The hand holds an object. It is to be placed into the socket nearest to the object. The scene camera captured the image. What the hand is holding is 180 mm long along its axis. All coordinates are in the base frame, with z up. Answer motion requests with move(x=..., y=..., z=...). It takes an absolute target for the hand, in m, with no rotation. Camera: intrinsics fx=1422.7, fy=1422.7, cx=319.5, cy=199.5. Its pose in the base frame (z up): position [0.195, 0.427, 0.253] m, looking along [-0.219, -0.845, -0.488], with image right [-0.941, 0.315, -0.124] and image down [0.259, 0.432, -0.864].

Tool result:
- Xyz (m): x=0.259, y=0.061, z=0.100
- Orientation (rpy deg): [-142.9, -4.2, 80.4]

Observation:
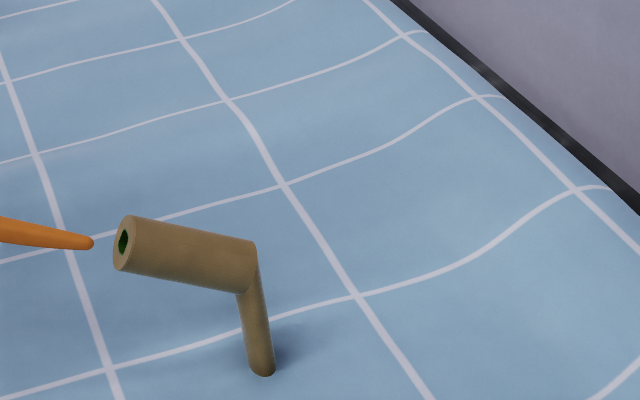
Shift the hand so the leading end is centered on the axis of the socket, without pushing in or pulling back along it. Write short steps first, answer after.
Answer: Now at x=0.259, y=0.061, z=0.100
Move by x=-0.001, y=0.000, z=0.002
x: 0.259 - 0.001 = 0.258
y: 0.061 + 0.000 = 0.061
z: 0.100 + 0.002 = 0.102
=> move(x=0.258, y=0.061, z=0.102)

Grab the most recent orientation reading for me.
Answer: [-142.9, -4.2, 80.4]

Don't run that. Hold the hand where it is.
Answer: move(x=0.259, y=0.061, z=0.100)
